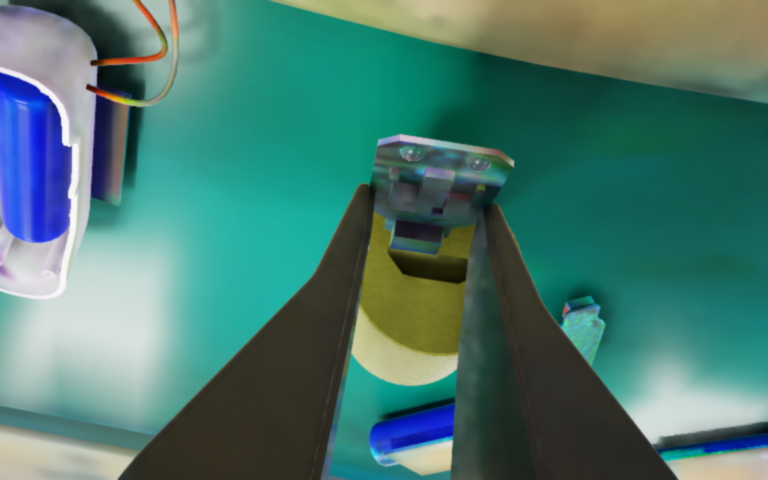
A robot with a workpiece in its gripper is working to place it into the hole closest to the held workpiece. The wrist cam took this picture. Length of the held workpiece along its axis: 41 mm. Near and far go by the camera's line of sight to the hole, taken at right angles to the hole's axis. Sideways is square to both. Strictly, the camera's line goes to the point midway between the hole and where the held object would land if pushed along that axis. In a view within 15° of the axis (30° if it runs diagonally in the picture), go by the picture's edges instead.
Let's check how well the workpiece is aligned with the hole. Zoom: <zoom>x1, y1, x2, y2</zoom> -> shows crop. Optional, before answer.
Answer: <zoom>230, 50, 560, 380</zoom>
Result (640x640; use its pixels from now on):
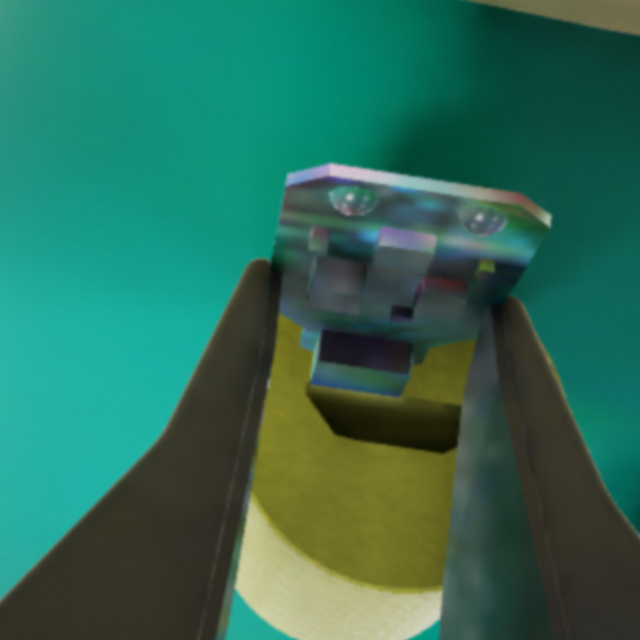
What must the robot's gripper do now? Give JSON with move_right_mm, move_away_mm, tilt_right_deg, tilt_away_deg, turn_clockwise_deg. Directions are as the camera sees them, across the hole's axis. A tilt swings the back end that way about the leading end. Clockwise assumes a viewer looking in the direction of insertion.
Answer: {"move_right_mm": 6.6, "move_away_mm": 3.6, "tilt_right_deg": 1, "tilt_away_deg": 0, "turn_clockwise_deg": 0}
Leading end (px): (357, 370)
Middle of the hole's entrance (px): (403, 421)
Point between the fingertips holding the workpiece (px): (380, 333)
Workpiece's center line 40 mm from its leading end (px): (421, 207)
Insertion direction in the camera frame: [-0.09, 0.29, 0.95]
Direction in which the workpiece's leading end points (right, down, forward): [-0.09, 0.31, 0.95]
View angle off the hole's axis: 18 deg
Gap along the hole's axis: 19.1 mm
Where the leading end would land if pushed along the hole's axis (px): (334, 421)
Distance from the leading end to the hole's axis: 7.5 mm
